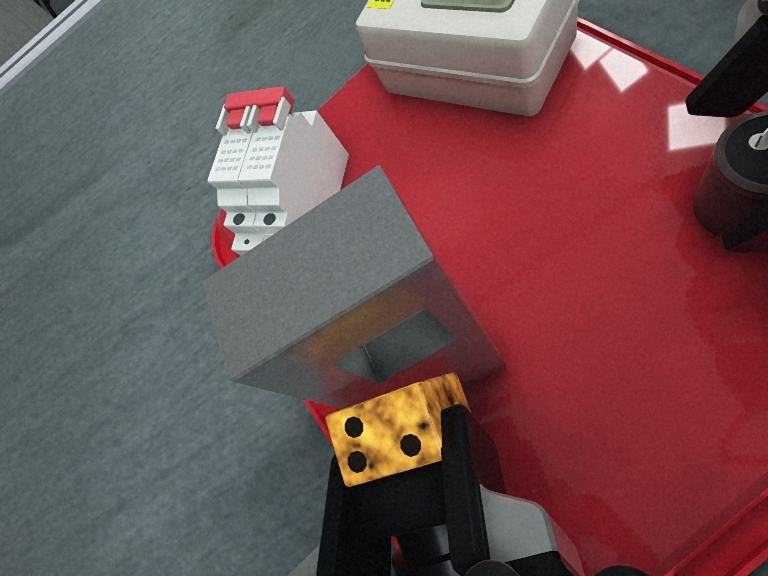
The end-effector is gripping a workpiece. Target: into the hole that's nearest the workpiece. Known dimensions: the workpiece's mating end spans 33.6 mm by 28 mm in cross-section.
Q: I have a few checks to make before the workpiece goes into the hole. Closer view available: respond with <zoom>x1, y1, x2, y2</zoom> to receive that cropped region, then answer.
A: <zoom>160, 116, 620, 576</zoom>
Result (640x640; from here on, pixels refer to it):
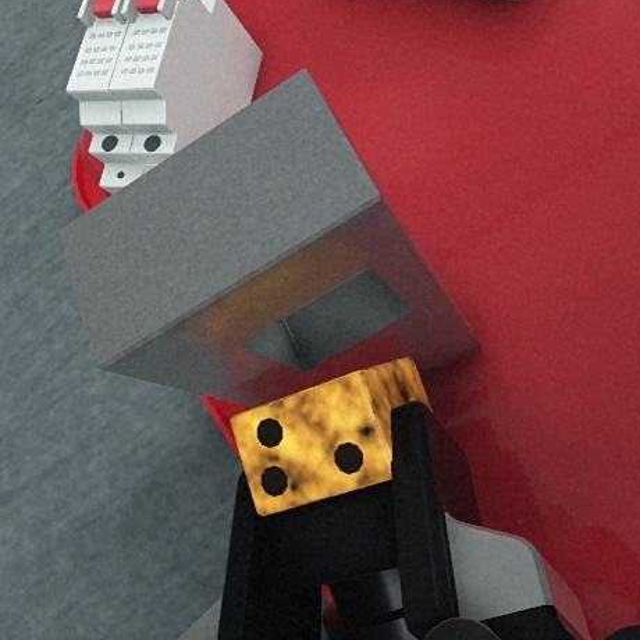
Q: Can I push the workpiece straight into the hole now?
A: Not yet. Tilt the workpiece's rear end 6° right and 15° towards the camera, pivoting on its leading end. Roll it 9° clockwise, as seen from its rear end. Move the workpiece 6.1 mm right and 1.3 mm towards the camera. Then push it straight in.
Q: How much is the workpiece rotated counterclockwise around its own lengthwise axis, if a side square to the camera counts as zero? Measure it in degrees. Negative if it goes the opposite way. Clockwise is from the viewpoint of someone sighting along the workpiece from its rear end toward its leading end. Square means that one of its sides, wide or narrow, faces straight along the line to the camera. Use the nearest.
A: 24
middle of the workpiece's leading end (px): (326, 384)
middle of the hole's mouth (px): (333, 326)
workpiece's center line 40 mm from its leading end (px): (397, 593)
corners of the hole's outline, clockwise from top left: (236, 344), (369, 265), (412, 311), (305, 373)
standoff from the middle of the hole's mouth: 9.9 mm
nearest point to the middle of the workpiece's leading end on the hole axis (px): (353, 368)
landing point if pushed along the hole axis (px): (307, 341)
